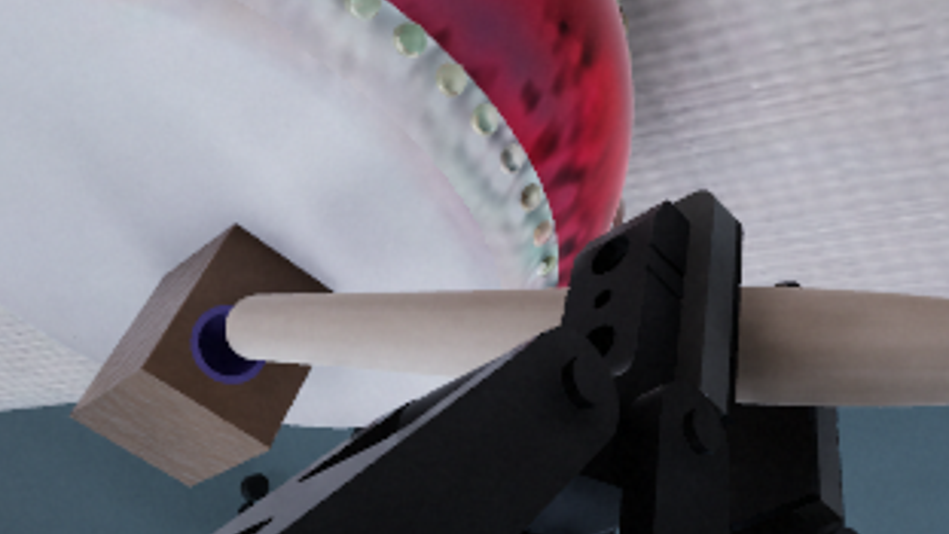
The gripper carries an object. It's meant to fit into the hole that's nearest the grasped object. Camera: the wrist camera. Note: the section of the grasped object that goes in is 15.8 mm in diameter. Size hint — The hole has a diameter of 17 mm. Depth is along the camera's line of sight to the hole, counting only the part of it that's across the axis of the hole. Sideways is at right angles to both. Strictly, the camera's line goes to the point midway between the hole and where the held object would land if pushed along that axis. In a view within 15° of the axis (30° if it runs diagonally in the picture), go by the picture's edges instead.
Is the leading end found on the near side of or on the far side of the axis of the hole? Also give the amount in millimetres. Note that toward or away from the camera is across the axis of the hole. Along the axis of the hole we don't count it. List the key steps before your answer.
Leading end at (254, 326), hole at (230, 343)
Gap along the axis ≈ 18.1 mm
Pushed straight in, it lands at (221, 347)
Its miss has a component of 9.7 px to the near side
Scale that way ≈ 3.63 px/mm
Offset = 9.7 / 3.63 = 2.7 mm
=> near side, 2.7 mm

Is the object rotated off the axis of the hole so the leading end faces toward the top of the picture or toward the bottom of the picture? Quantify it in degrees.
up, 12 degrees

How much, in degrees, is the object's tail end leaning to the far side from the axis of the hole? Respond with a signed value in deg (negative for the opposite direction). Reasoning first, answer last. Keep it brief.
Leading end at (254, 326)
50 mm back along its center line: (341, 330)
If it were straight, that would be at (361, 261)
The difference has a component of 46.5 px to the near side
At about 3.87 px/mm, that's 46.5 / 3.87 = 12.0 mm
Its tail end leans asin(12.0 / 50) = 14° that way, so its leading end points to the far side
=> -14

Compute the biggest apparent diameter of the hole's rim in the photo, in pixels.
65 px

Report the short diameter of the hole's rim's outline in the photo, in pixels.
61 px

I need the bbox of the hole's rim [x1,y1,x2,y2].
[198, 312, 261, 376]

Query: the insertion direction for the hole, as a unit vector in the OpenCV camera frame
[-0.69, 0.39, 0.60]

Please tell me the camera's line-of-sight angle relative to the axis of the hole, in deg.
30 degrees

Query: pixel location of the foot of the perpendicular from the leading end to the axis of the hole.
(264, 323)
